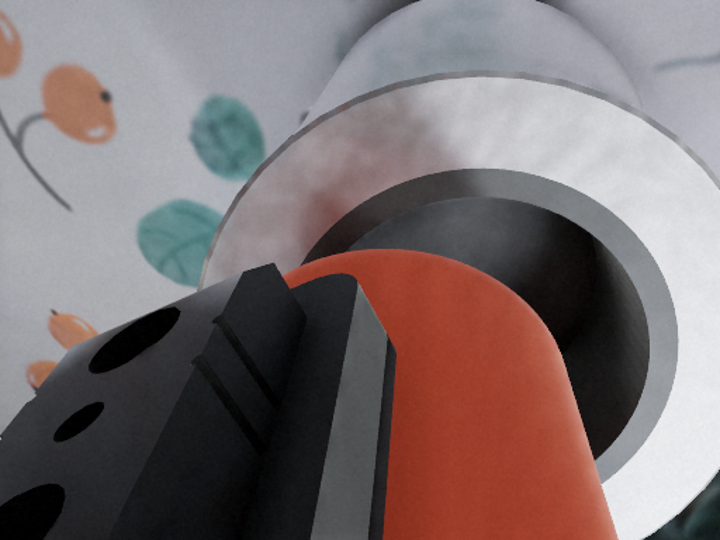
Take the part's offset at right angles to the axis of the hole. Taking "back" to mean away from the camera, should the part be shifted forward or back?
back
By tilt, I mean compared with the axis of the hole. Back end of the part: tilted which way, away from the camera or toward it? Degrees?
Away from the camera, 7°
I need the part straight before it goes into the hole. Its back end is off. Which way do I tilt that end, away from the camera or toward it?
Toward the camera.
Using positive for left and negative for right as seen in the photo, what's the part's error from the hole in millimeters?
+11 mm
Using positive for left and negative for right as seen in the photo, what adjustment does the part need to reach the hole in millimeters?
-11 mm
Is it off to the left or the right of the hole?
left
